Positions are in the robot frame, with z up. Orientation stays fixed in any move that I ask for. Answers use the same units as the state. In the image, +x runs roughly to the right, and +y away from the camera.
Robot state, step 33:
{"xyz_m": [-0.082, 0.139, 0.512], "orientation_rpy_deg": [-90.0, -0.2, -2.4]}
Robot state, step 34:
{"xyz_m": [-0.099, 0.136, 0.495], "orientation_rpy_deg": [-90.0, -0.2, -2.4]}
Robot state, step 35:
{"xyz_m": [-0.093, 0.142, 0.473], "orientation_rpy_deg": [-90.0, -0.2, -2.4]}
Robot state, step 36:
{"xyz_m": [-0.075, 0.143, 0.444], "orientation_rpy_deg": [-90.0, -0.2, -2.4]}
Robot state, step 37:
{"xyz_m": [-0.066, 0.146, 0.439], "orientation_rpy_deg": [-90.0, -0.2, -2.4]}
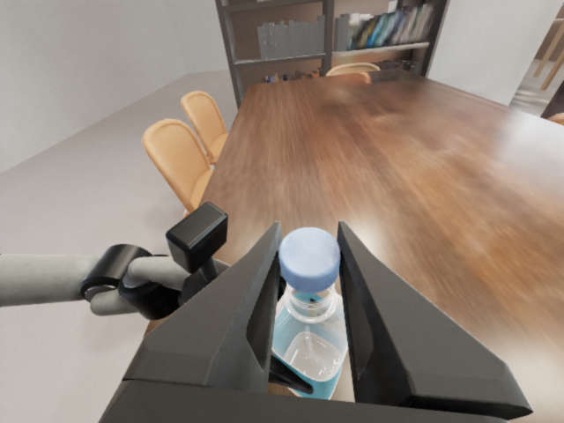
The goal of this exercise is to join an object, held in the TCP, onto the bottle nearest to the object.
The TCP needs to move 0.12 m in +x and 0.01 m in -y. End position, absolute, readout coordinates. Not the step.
[0.054, 0.136, 0.439]
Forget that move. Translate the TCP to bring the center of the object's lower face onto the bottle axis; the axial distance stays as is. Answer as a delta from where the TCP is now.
[0.000, -0.002, 0.000]
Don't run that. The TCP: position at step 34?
[-0.099, 0.136, 0.495]
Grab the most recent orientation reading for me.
[-90.0, -0.2, -2.4]
